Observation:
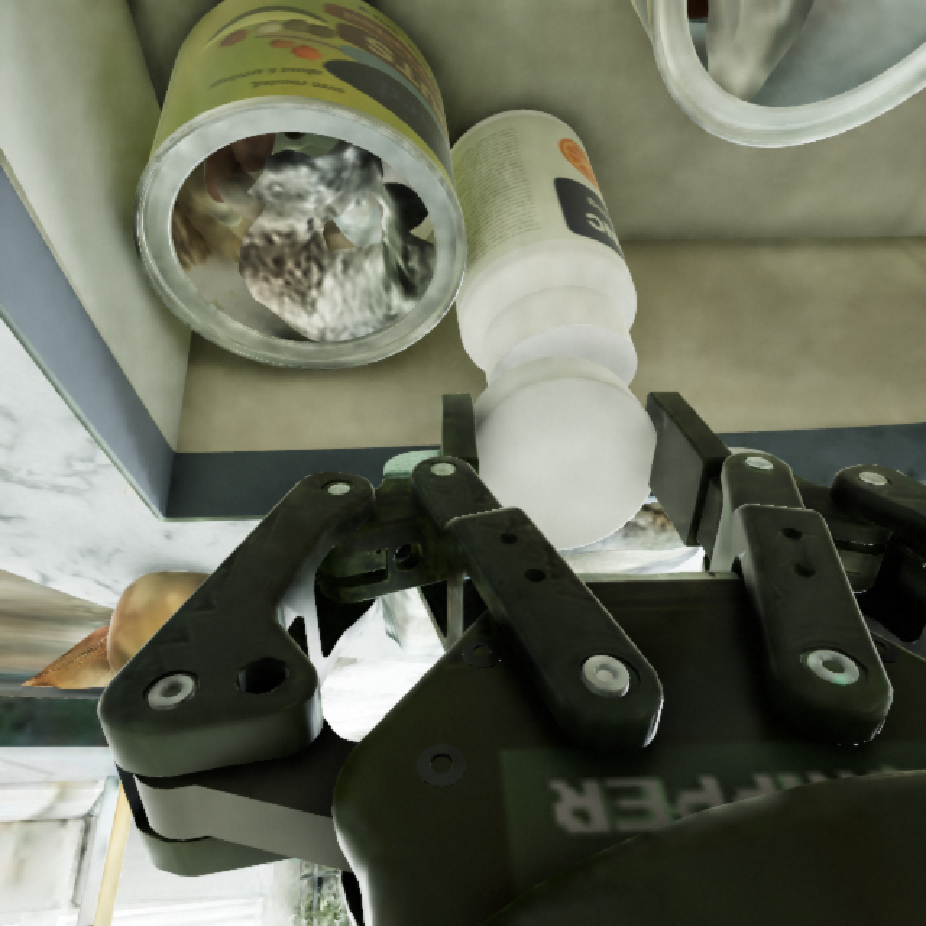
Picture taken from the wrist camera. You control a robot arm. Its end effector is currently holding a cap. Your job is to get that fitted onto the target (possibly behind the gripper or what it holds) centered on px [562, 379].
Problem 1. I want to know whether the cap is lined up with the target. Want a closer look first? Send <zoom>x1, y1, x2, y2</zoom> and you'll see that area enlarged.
<zoom>400, 230, 760, 590</zoom>
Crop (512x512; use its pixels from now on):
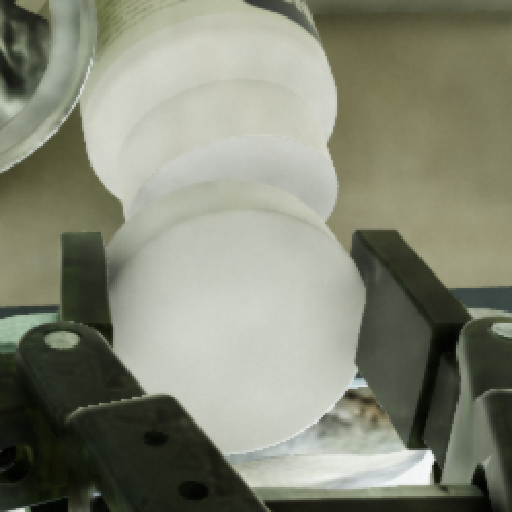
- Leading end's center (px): (217, 302)
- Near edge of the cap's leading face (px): (182, 185)
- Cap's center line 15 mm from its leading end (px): (232, 340)
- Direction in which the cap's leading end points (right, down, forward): [-0.05, -0.45, 0.89]
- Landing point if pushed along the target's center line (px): (198, 220)
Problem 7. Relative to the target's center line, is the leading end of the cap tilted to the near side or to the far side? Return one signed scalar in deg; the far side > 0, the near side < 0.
+29.2
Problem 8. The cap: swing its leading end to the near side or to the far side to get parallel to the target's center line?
Near side
